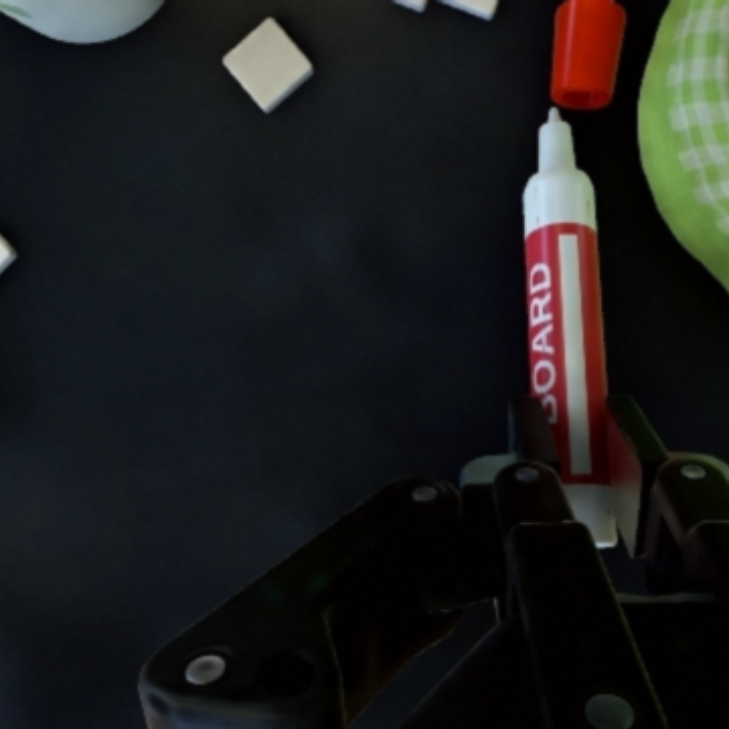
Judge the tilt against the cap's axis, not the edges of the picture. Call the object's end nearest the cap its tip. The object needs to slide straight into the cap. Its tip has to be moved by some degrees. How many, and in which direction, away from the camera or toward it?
16.5 degrees, toward the camera.

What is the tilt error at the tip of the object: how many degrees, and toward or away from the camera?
16.5° away from the camera

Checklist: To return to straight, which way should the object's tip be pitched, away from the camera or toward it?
The tip should be pitched 16.5° toward the camera.

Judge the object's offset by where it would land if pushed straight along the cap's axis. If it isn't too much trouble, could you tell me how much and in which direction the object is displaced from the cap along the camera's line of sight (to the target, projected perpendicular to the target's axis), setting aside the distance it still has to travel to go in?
3.5 mm toward the camera

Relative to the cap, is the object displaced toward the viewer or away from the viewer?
Toward the viewer

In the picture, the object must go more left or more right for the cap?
More right

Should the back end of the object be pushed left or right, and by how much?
Left, 8.7°

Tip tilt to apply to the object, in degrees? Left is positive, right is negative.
-8.7°

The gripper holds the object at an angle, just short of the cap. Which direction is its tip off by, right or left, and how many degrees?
Left, 8.7 degrees
